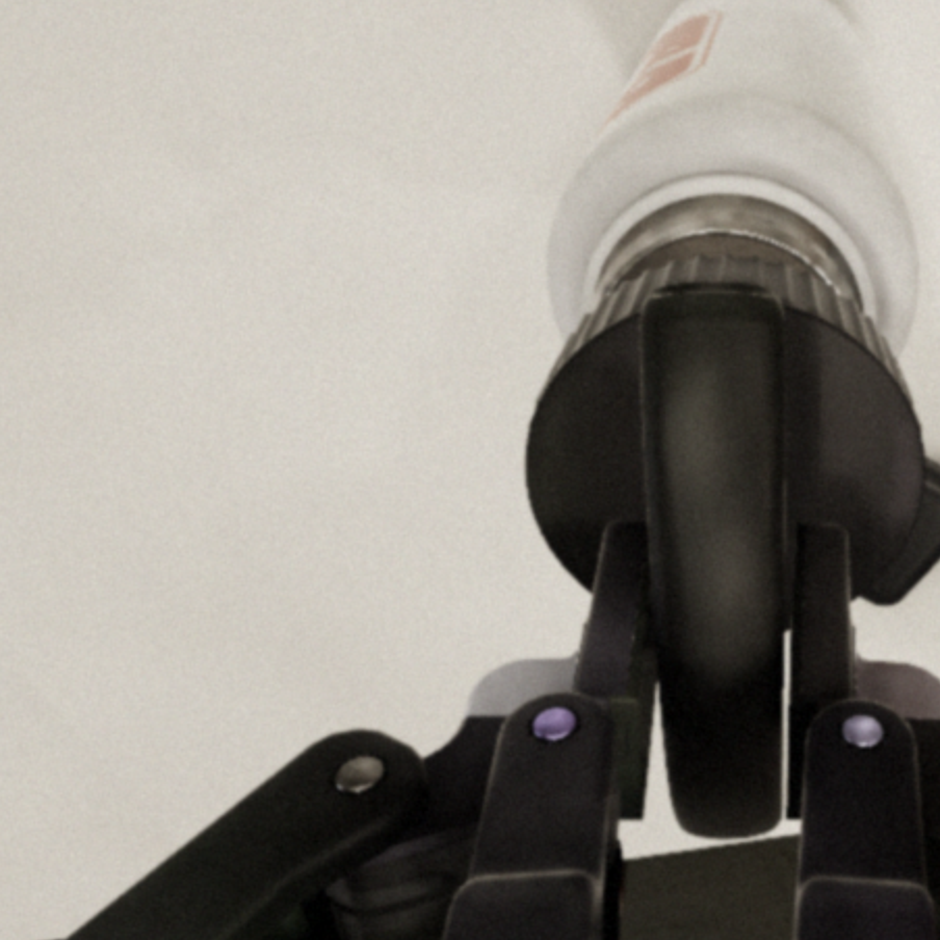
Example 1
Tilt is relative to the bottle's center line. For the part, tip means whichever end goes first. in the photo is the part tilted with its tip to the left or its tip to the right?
left
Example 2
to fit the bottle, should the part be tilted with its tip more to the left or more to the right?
right
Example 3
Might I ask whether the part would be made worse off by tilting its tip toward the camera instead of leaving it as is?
No
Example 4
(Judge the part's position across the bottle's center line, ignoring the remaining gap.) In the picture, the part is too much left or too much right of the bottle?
Too much right
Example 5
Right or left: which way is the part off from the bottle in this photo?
It's off to the right.
